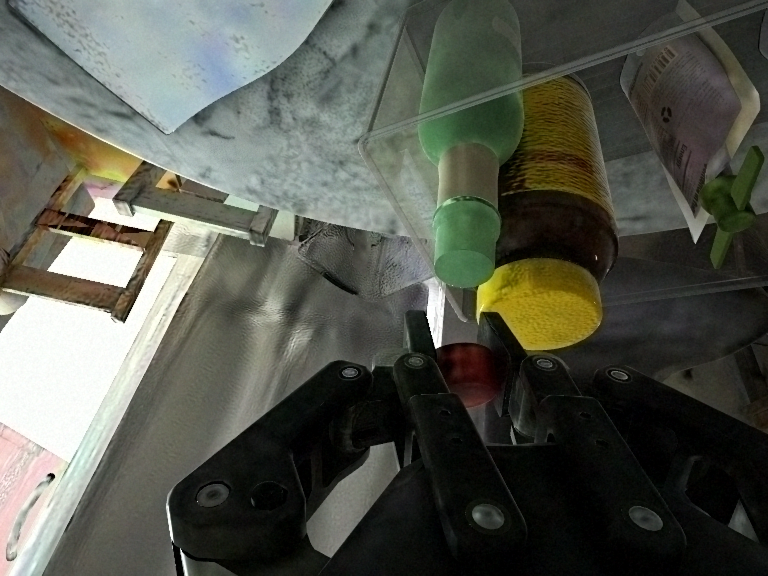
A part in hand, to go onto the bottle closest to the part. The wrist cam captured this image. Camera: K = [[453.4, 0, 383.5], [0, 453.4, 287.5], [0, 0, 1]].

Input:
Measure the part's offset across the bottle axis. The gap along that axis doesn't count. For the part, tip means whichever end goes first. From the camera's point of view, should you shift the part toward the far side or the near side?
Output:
The near side
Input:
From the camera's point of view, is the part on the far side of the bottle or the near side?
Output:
The far side
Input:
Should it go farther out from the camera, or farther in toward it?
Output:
Farther in toward the camera, 12 mm.
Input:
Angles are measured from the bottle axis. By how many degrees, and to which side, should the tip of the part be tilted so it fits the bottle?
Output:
10° to the right
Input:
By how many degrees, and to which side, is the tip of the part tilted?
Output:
10° to the left
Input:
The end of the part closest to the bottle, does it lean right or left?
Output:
It leans left.
